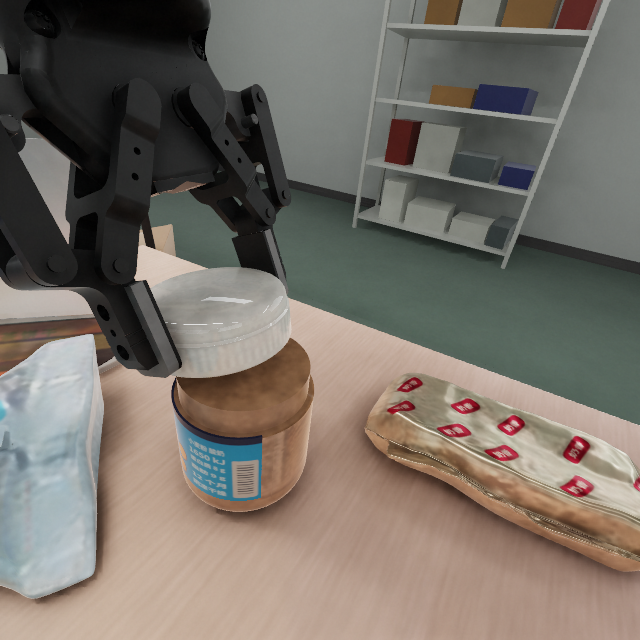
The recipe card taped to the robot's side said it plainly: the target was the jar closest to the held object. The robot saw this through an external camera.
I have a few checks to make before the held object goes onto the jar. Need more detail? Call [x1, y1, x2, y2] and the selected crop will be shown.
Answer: [50, 210, 400, 560]
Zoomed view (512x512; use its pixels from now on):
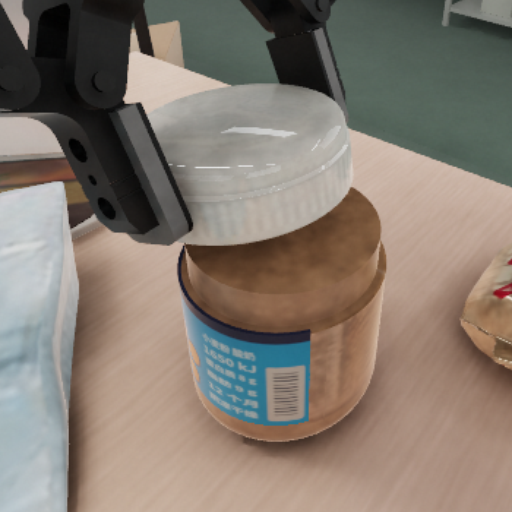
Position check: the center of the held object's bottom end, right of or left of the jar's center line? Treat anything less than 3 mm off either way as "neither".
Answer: Left
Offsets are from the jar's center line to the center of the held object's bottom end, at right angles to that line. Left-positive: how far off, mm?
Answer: 11 mm
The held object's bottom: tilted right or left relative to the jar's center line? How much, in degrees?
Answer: Right, 7°
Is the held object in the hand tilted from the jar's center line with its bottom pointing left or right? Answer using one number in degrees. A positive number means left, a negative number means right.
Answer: -7
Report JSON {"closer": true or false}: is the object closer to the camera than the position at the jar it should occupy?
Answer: {"closer": false}
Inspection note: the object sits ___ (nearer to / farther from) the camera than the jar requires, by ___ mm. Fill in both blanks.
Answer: Farther from, 15 mm
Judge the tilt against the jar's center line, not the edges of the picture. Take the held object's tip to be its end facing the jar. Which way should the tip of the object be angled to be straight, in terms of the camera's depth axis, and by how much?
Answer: Away from the camera, 5°
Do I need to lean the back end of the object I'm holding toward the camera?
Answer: Yes.
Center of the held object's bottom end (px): (248, 183)
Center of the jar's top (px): (285, 223)
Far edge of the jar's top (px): (281, 170)
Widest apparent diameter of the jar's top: 197 px
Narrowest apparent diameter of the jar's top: 123 px
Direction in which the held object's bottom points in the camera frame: [0.04, 0.88, 0.47]
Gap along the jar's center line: 6 mm
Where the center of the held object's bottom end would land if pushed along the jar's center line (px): (249, 197)
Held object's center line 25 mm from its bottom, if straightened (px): (245, 117)
